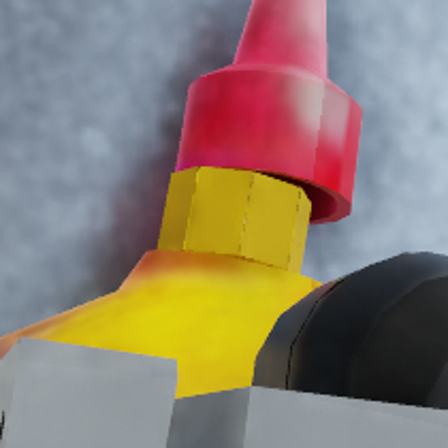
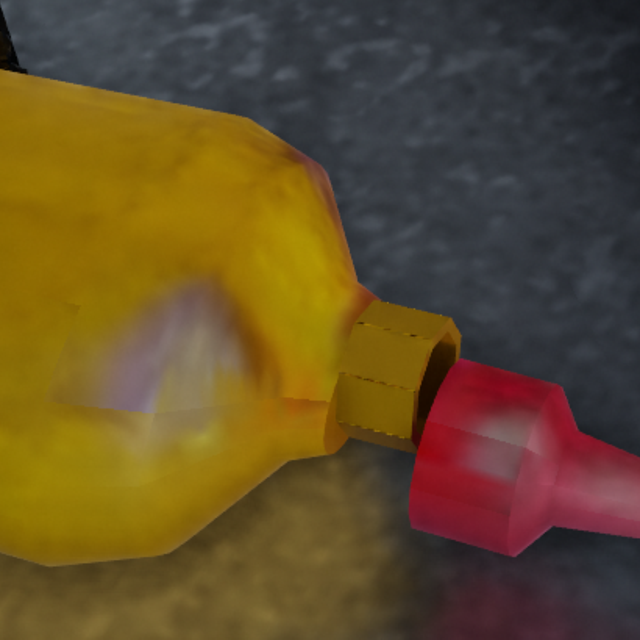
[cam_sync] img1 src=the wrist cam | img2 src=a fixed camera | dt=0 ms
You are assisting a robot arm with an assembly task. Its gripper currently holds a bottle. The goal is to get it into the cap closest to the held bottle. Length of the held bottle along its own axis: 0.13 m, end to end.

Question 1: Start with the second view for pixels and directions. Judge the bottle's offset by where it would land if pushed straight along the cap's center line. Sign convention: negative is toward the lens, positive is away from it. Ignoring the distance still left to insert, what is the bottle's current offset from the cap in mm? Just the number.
-3
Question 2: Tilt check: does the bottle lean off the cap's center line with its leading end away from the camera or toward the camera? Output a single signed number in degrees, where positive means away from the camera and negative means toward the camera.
-2
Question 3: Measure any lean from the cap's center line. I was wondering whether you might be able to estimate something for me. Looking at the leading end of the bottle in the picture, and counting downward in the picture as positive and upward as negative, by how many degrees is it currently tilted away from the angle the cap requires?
-2°
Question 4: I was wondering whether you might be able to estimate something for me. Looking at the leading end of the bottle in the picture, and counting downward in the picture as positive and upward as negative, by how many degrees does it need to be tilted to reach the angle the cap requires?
+2°
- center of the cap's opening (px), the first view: [262, 195]
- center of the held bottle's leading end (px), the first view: [241, 188]
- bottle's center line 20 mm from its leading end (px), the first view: [209, 372]
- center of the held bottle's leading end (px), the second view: [436, 386]
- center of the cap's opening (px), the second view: [441, 444]
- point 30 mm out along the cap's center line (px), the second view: [194, 373]
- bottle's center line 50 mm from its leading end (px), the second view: [34, 287]
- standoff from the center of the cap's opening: 2 mm
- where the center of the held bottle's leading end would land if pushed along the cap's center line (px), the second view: [450, 390]
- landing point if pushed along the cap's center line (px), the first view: [243, 174]
